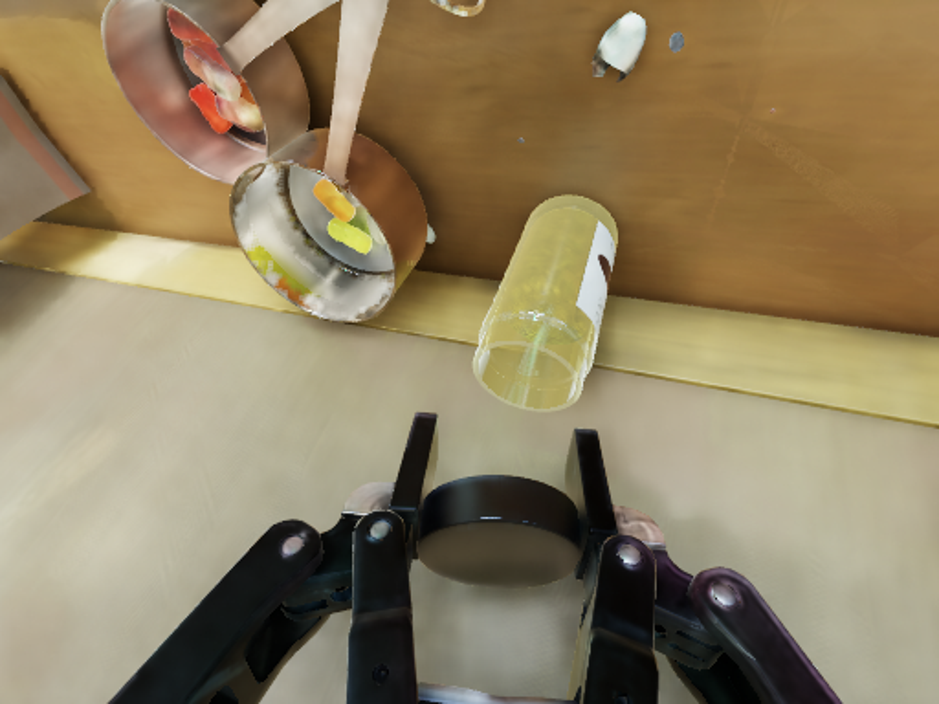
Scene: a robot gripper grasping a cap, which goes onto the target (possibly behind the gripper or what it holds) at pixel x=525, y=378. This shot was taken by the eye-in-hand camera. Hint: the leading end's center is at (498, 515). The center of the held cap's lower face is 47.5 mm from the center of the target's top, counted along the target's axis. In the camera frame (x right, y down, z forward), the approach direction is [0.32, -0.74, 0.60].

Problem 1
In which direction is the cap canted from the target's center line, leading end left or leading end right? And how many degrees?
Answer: Left, 15°
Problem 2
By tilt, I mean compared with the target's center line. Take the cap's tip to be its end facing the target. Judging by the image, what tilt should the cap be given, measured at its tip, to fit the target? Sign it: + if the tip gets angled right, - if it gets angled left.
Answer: 15°
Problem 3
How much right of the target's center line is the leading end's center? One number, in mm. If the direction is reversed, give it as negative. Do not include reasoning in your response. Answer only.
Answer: 4.5
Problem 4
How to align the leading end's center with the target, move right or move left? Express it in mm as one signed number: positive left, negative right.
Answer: 4.5
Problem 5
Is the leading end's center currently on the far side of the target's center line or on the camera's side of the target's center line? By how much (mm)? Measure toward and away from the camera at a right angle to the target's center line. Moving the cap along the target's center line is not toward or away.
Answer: Far side, 1.3 mm
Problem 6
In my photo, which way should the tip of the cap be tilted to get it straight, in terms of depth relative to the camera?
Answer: Toward the camera
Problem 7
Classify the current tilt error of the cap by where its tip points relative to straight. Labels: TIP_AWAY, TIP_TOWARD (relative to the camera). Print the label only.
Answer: TIP_AWAY
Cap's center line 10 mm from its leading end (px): (498, 551)
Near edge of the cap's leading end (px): (508, 474)
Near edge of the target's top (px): (535, 343)
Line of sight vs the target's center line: 54°
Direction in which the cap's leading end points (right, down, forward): [0.06, -0.69, 0.72]
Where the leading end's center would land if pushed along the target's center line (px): (537, 384)
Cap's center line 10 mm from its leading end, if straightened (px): (488, 551)
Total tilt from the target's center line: 17°
